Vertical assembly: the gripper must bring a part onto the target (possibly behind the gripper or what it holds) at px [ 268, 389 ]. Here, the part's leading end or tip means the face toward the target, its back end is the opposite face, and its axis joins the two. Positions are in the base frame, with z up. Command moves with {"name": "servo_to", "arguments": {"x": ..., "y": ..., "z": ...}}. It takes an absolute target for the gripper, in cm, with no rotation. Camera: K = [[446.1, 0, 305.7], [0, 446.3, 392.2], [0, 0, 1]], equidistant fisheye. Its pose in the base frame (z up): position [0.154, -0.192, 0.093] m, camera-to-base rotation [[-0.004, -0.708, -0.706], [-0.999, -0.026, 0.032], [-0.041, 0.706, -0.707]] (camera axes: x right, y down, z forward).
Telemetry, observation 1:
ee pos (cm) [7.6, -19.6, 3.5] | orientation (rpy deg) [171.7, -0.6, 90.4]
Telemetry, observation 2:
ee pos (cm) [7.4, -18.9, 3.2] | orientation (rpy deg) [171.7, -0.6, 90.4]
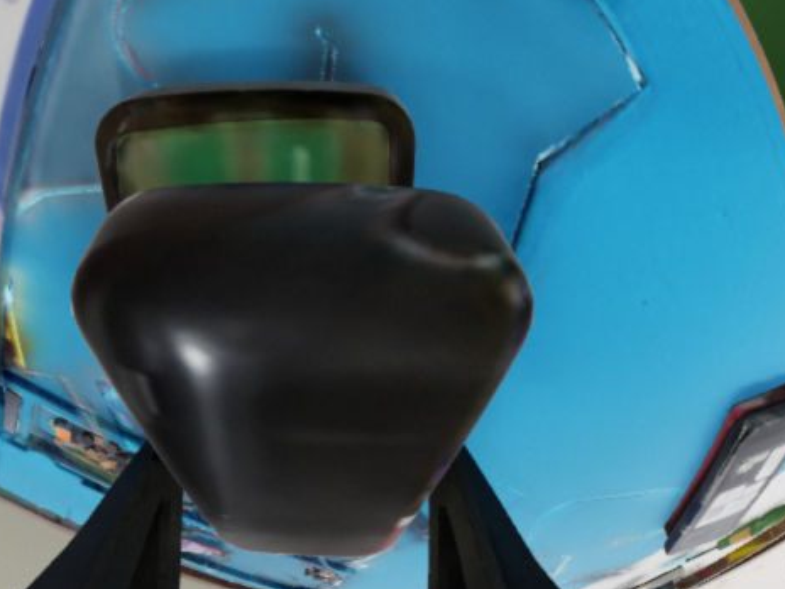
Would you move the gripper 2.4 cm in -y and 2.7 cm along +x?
{"name": "servo_to", "arguments": {"x": 10.1, "y": -21.3, "z": 3.2}}
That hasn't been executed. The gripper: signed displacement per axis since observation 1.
[-0.2, 0.7, -0.3]
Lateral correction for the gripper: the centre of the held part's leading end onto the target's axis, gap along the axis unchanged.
{"name": "servo_to", "arguments": {"x": 7.4, "y": -18.2, "z": 3.2}}
